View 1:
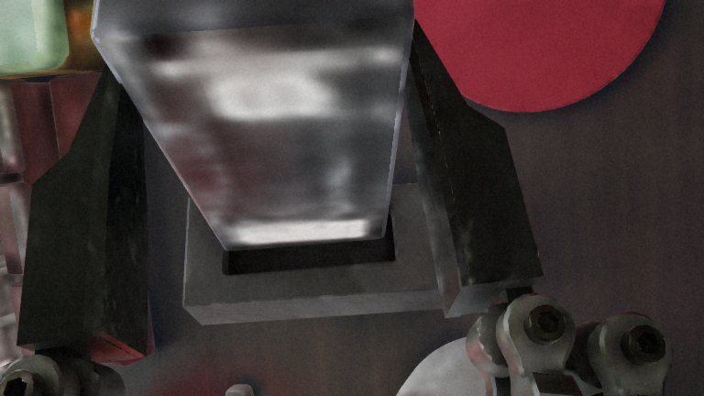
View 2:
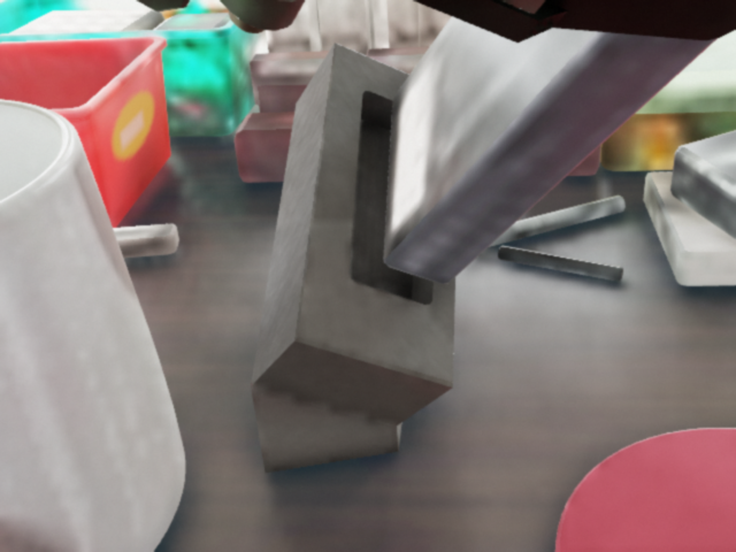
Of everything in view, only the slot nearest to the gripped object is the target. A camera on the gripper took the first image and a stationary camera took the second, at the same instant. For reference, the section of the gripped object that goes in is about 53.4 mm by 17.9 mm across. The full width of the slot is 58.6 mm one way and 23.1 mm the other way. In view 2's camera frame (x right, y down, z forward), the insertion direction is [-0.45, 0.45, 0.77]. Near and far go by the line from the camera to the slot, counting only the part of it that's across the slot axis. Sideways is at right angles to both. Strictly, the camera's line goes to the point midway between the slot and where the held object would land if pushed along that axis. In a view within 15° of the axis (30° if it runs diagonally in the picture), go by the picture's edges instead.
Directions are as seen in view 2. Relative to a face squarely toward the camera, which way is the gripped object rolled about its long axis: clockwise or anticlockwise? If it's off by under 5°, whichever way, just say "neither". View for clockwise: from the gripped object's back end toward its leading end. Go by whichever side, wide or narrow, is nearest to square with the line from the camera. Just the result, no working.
anticlockwise
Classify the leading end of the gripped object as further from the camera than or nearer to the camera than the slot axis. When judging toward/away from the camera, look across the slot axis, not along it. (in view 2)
further
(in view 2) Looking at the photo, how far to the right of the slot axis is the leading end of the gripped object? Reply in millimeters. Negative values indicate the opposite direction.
3.2
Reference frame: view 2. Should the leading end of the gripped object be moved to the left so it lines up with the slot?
yes
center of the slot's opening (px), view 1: (309, 237)
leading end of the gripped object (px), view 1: (304, 223)
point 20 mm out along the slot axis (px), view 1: (304, 214)
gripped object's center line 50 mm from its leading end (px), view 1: (289, 154)
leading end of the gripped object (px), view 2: (416, 189)
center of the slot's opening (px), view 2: (395, 191)
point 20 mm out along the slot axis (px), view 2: (436, 146)
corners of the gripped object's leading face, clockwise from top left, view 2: (390, 99), (450, 122), (444, 288), (376, 267)
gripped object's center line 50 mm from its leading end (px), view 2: (531, 57)
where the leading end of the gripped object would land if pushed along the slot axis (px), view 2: (412, 193)
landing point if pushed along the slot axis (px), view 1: (305, 225)
